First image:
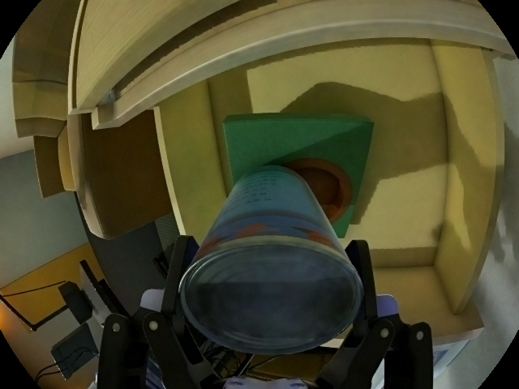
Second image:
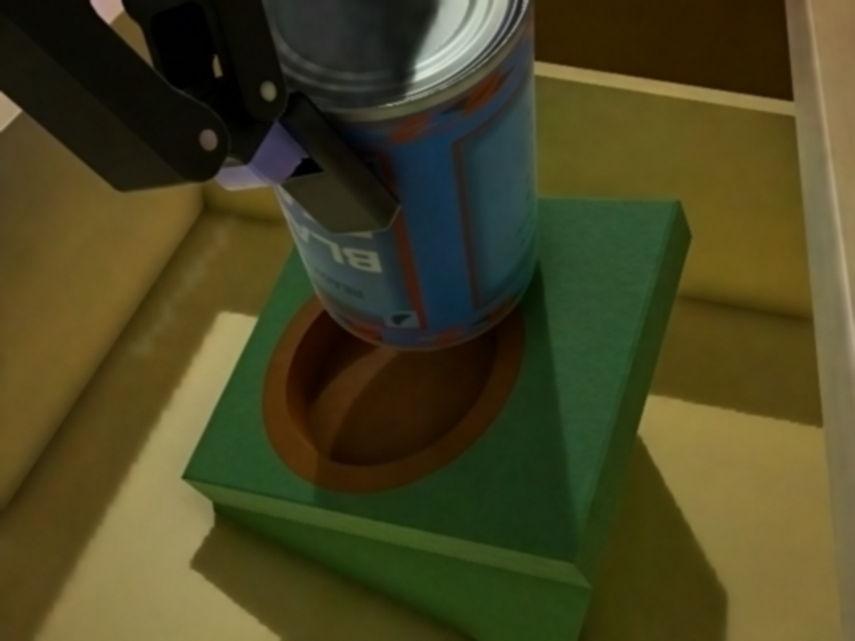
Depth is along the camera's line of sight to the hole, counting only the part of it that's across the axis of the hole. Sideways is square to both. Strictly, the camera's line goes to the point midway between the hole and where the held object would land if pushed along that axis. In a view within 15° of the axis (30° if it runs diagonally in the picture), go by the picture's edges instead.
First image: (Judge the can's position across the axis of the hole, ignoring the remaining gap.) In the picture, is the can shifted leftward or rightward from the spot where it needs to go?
It's shifted leftward.
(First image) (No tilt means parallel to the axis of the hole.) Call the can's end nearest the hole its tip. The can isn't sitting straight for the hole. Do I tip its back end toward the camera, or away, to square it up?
Away
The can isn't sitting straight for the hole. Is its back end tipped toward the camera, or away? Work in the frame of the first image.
Toward
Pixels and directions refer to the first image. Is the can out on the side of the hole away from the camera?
No
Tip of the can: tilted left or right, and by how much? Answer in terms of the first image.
Left by 3°
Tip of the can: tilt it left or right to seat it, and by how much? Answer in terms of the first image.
Right by 3°
